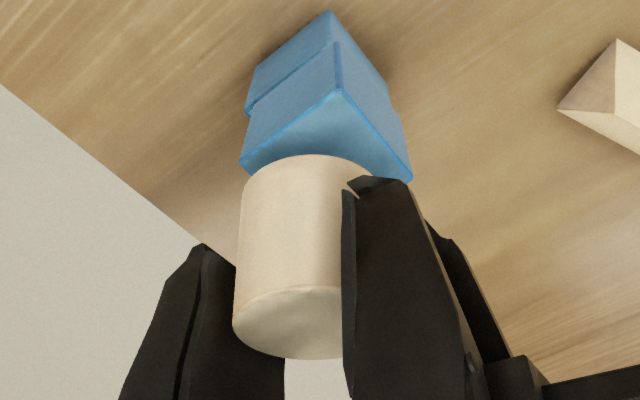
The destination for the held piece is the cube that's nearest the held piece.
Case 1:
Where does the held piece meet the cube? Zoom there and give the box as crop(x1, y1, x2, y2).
crop(110, 0, 470, 360)
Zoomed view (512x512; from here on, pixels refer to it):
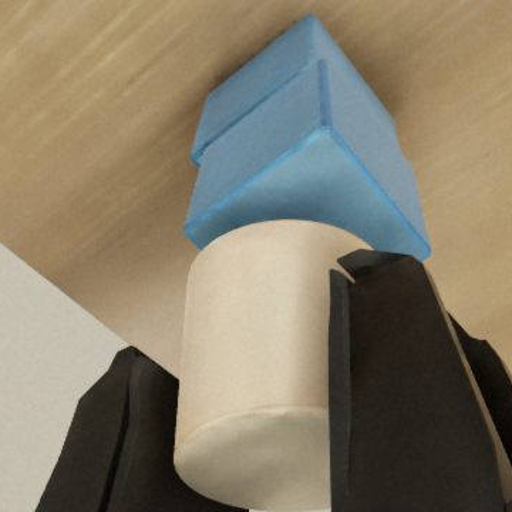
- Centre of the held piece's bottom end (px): [287, 285]
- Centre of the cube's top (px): [308, 243]
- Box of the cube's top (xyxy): [176, 122, 437, 341]
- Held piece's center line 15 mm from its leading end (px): [289, 371]
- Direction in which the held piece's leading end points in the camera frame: [-0.03, -0.78, 0.63]
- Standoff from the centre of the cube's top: 7.7 mm
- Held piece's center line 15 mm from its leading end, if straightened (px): [284, 354]
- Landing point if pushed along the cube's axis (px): [289, 256]

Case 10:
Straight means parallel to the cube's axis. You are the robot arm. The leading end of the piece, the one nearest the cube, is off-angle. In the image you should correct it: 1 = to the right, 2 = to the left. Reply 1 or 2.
1

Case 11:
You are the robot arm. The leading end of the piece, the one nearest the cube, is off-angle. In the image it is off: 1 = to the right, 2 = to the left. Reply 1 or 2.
2

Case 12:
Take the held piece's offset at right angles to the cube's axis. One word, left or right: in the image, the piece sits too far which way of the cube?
left

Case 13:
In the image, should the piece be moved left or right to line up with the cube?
Right

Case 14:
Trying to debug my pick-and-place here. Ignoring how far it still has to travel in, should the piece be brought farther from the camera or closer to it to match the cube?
Closer

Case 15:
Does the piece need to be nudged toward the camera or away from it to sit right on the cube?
Toward it

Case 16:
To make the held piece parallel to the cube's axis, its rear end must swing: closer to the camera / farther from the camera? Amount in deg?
14° closer
